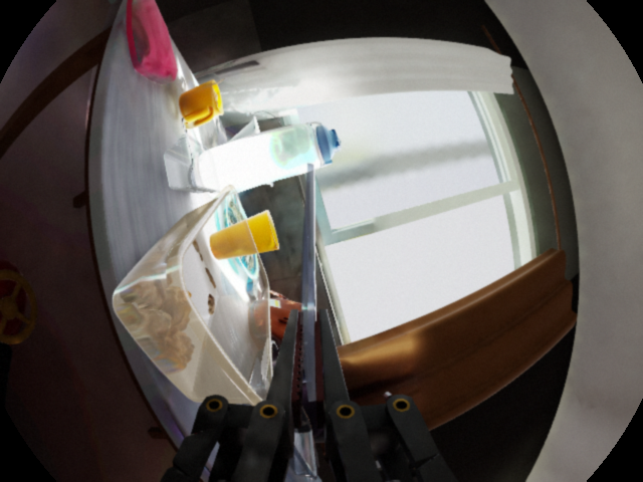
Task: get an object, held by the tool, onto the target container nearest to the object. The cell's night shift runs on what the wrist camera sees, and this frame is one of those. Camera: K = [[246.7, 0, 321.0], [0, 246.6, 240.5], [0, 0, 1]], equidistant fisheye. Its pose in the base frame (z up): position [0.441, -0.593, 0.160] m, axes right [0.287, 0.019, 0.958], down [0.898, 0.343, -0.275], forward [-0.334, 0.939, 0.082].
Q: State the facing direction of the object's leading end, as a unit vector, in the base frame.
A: [-0.27, -0.05, -0.96]

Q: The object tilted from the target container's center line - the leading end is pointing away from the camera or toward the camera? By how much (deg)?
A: Away, 1°

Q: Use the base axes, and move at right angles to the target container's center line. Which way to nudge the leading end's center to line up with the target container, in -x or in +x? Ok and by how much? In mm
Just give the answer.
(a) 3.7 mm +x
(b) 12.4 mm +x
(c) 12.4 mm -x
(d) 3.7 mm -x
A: c

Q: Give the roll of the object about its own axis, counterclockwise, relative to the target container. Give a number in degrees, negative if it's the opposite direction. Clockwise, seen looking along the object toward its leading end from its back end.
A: 14

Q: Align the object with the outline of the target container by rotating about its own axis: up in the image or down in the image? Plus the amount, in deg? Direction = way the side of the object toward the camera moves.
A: Up, 14°

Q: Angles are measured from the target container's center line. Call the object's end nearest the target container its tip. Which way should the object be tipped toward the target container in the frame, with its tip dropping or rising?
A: dropping

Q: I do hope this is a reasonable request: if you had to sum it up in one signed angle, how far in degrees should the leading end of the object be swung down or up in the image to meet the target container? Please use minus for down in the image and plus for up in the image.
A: -16°

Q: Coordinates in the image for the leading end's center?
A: [306, 272]

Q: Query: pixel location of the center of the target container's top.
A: [244, 277]

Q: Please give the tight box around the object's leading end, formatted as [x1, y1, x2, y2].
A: [300, 175, 308, 398]

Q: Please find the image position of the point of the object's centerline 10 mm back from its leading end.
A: [315, 272]

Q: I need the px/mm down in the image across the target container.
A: 0.9

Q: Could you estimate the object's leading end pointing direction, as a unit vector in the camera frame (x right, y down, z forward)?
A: [-1.00, 0.01, -0.04]

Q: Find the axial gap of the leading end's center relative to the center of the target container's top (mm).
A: 68.3 mm

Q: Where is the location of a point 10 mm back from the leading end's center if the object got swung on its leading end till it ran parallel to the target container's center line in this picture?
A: [314, 270]

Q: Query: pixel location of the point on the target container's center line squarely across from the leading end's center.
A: [302, 261]

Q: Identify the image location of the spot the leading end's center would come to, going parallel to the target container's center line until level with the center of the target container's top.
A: [248, 289]
